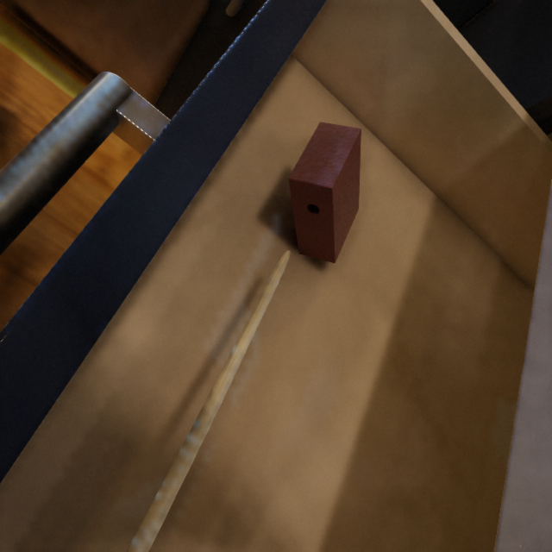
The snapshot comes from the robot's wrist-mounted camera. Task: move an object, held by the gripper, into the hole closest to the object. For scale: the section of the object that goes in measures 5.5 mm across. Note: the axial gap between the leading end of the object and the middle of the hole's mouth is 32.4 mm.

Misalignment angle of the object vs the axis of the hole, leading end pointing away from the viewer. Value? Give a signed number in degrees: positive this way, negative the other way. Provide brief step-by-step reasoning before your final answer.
If it were straight, the object would be seen about 58° from end-on
It's seen about 42° from end-on
Its rear end leans 58 - 42 = 16° toward the viewer, so its leading end points away from the viewer
Answer: 16
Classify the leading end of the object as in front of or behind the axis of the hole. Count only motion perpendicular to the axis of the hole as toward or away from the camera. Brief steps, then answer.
Leading end at [288, 251], hole at [313, 208]
Gap along the axis ≈ 32.4 mm
Pushed straight in, it lands at [309, 211]
Its miss has a component of 3.9 px away from the viewer
Scale that way ≈ 1.03 px/mm
Offset = 3.9 / 1.03 = 3.8 mm
Answer: behind
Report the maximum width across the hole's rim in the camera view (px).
13
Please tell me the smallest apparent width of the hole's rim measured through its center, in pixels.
8
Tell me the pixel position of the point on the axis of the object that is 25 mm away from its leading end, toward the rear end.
[274, 279]
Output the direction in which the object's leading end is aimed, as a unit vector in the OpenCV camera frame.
[0.32, -0.63, 0.70]
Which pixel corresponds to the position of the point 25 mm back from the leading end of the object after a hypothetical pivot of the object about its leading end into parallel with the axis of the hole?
[271, 285]
